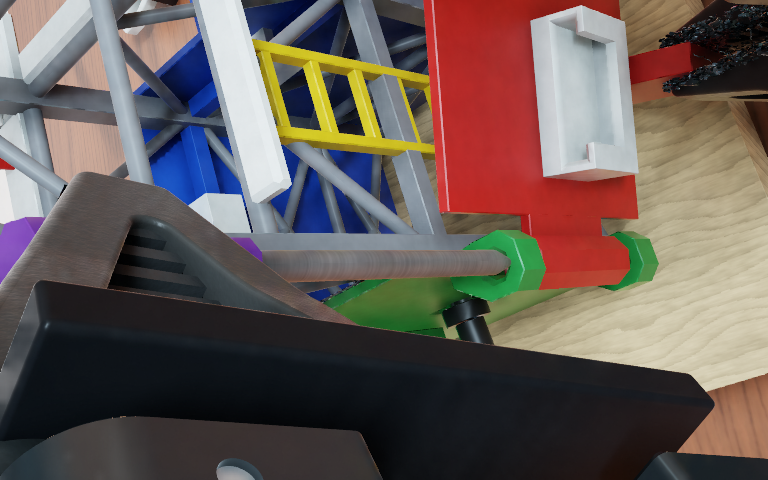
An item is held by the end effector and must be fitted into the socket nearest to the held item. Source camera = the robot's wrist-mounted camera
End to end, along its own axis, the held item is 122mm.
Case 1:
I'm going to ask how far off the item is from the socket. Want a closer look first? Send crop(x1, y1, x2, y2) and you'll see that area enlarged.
crop(450, 220, 580, 350)
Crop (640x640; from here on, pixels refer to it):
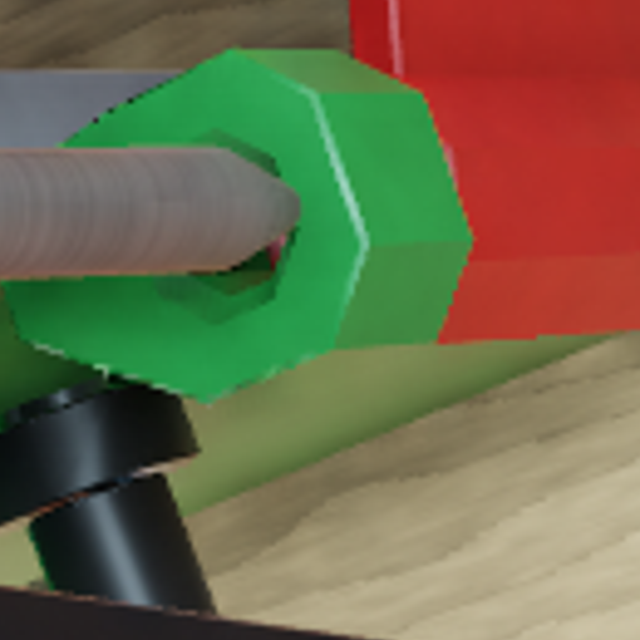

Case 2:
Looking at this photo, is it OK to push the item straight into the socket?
Not yet. Shift the item 1 mm down in the image and 5 mm farther from the camera. Then guide it straight in.
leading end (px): [285, 207]
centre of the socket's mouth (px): [215, 227]
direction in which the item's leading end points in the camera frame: [0.68, 0.01, 0.73]
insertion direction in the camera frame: [0.67, 0.00, 0.74]
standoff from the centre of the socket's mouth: 1 mm
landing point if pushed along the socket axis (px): [295, 207]
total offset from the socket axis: 5 mm
